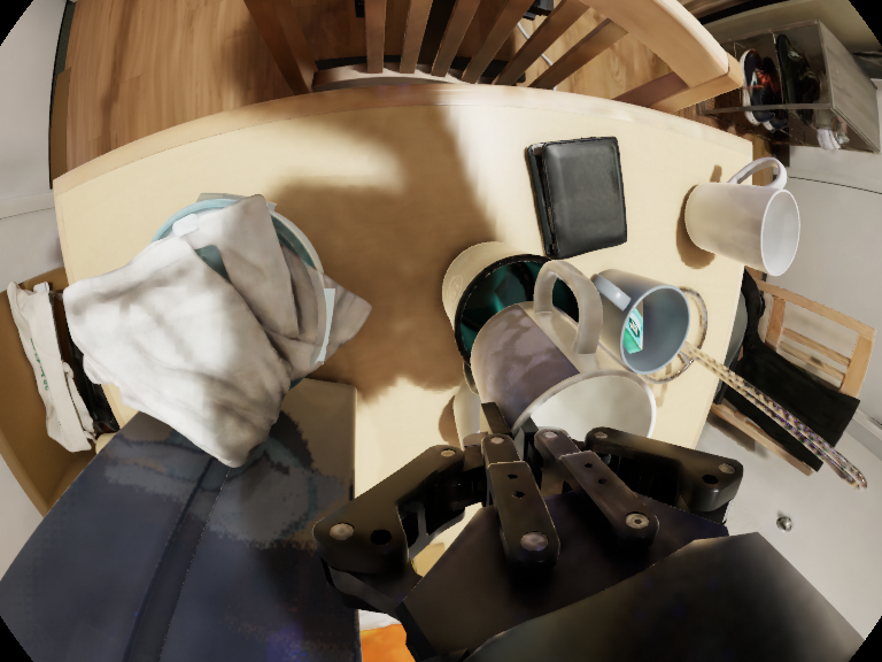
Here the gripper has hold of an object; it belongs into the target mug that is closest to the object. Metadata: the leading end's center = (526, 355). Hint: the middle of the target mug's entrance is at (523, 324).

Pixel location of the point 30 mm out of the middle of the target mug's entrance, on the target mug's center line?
(539, 340)
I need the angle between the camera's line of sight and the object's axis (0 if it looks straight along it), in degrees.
32 deg
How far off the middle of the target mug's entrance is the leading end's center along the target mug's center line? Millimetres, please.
34 mm
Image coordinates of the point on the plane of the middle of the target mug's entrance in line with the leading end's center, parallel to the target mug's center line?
(510, 335)
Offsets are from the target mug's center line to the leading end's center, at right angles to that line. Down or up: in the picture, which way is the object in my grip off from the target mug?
down
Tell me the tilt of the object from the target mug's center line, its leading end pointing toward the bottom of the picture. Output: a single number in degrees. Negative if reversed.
-1
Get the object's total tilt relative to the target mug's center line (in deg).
3 deg
